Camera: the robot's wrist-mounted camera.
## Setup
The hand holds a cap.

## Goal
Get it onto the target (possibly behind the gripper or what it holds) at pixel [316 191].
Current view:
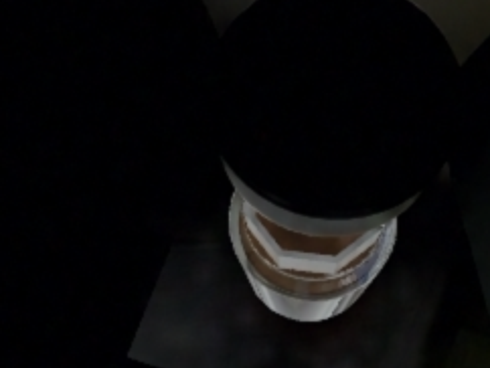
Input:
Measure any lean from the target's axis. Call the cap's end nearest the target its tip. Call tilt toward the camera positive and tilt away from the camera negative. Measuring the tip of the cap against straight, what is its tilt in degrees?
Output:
-5°
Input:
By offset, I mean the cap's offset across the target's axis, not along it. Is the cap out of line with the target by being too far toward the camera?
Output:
No
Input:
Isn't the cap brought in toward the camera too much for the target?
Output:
No
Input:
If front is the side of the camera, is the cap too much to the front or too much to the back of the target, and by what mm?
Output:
Too much to the back, 2.1 mm.
